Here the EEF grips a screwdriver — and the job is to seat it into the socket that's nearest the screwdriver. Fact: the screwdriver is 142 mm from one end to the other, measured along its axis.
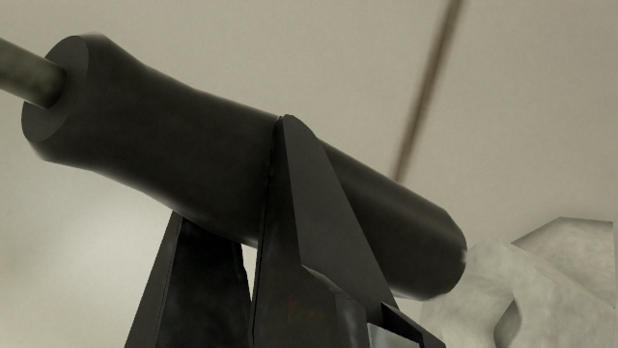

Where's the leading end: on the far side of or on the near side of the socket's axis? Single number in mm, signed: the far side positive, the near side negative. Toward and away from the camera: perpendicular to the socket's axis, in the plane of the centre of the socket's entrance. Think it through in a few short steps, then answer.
Leading end at x=432, y=259, socket at x=477, y=317
Gap along the axis ≈ 23.7 mm
Pushed straight in, it lands at x=503, y=289
Its miss has a component of 14.6 px to the near side
Scale that way ≈ 4.05 px/mm
Offset = 14.6 / 4.05 = 3.6 mm
Answer: -3.6
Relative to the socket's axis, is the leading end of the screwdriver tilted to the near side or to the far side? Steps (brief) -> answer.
If it were straight, the screwdriver would be seen about 41° from end-on
It's seen about 35° from end-on
Its back end leans 41 - 35 = 6° to the near side, so its leading end points to the far side
Answer: far side
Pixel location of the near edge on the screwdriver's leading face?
x=468, y=272
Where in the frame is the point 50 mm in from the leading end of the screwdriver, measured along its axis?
x=243, y=173
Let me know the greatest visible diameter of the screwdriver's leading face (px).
88 px
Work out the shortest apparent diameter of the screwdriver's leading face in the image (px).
73 px
